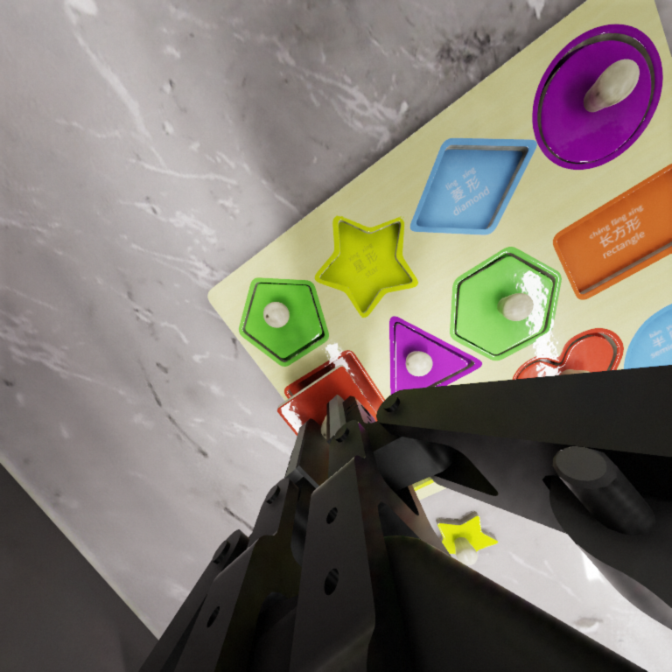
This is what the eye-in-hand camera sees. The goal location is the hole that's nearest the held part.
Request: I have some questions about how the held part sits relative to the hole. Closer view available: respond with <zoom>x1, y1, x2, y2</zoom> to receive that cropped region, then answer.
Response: <zoom>250, 300, 450, 500</zoom>
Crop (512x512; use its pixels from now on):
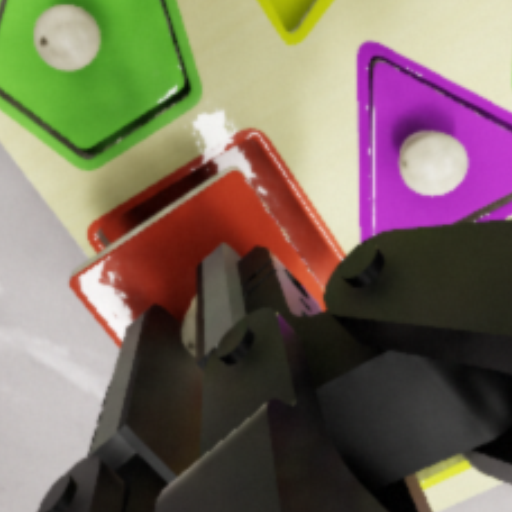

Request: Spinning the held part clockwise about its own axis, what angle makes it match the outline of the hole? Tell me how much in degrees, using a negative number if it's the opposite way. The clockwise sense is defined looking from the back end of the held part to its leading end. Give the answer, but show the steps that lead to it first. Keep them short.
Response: Across its leading end, its midline runs from x=125, y=345 to x=288, y=237
Matched to the hole, that would run from x=125, y=345 to x=288, y=237
So it's rolled about 0°
=> 0

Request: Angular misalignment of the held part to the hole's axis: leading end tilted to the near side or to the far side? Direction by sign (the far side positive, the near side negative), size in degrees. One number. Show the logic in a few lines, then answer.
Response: Leading end at x=206, y=291
10 mm back along its center line: x=211, y=319
If it were straight, that would be at x=202, y=320
The difference has a component of 2.3 px to the near side
At about 4.51 px/mm, that's 2.3 / 4.51 = 0.5 mm
Its back end leans asin(0.5 / 10) = 3° that way, so its leading end points to the far side
=> +3

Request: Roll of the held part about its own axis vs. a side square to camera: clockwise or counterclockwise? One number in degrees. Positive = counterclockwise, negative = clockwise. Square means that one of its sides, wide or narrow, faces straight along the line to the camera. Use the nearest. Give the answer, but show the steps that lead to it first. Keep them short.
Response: Across its leading end, its midline runs from x=125, y=345 to x=288, y=237
Square to the camera, that would run from x=109, y=310 to x=302, y=273
So it's rolled about 25° counterclockwise
=> +25

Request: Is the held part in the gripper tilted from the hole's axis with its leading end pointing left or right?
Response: Left

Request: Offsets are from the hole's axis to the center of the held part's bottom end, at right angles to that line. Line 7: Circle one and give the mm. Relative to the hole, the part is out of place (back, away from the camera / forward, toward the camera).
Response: Back, away from the camera, 1.3 mm

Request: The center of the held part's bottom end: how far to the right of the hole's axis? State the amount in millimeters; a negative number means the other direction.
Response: -3.1

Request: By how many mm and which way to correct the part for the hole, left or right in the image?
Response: 3.1 mm right

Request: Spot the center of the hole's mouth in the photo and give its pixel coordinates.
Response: x=224, y=261

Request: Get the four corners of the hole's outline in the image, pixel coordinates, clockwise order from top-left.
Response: x=91, y=232, x=253, y=133, x=357, y=289, x=198, y=374

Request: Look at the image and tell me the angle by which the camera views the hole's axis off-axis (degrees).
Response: 30

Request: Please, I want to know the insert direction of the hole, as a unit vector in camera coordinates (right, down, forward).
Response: [0.06, -0.23, 0.97]

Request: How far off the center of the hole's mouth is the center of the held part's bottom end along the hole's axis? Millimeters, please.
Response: 11.0 mm

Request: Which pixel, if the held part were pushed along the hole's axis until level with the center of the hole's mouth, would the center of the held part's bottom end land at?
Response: x=210, y=264

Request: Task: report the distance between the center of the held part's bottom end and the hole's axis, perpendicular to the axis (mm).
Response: 3.3
